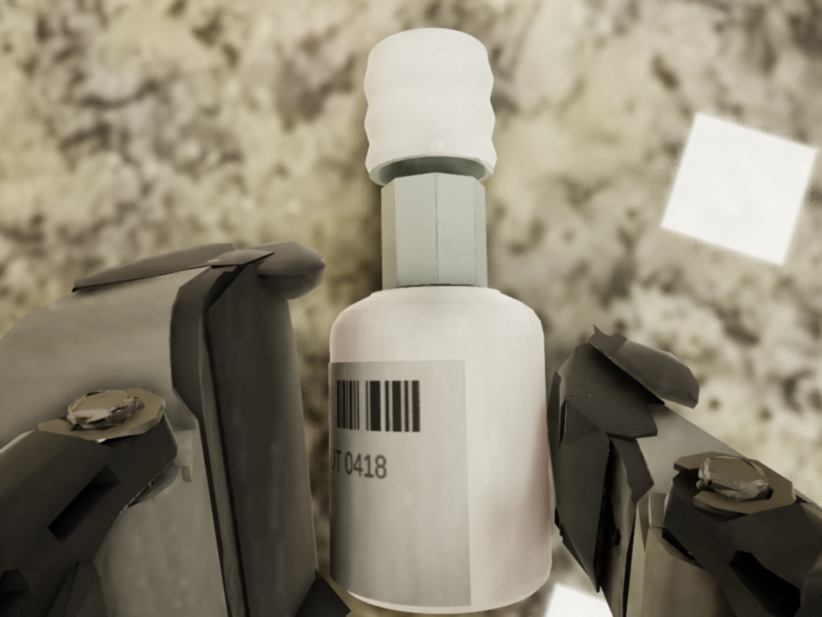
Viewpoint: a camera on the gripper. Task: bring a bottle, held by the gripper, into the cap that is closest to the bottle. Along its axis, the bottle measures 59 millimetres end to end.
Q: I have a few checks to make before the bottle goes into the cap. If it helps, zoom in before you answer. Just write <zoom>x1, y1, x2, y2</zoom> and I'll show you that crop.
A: <zoom>200, 90, 660, 550</zoom>
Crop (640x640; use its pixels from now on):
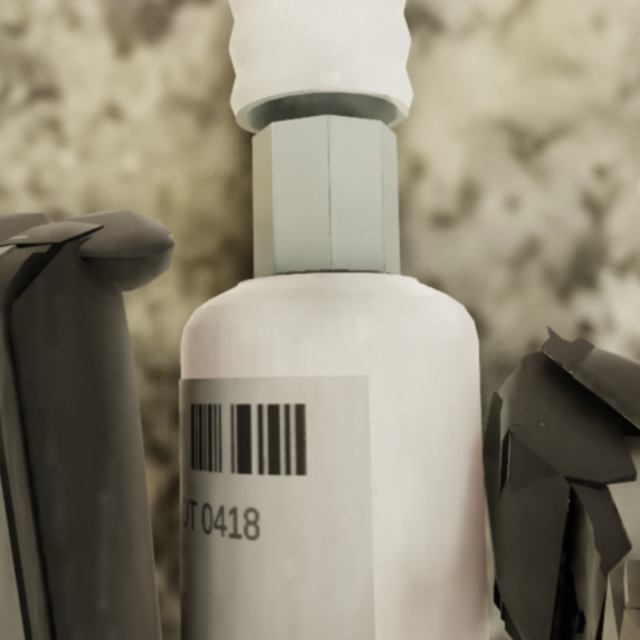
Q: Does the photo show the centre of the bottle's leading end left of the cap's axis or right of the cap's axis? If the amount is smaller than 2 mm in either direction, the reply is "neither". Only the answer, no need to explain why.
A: neither
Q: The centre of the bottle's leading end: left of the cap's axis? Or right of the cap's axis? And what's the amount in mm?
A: 0.2 mm right
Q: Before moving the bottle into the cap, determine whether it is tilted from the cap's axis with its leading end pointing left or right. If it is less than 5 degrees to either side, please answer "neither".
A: neither
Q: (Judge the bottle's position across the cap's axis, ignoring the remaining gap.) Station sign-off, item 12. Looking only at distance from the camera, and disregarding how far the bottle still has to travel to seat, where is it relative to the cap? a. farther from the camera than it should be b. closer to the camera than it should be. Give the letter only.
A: b
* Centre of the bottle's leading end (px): x=324, y=136
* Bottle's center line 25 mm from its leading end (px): x=328, y=358
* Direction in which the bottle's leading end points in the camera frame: [-0.02, -1.00, 0.09]
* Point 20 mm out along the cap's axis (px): x=327, y=289
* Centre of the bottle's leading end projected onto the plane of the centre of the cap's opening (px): x=323, y=112
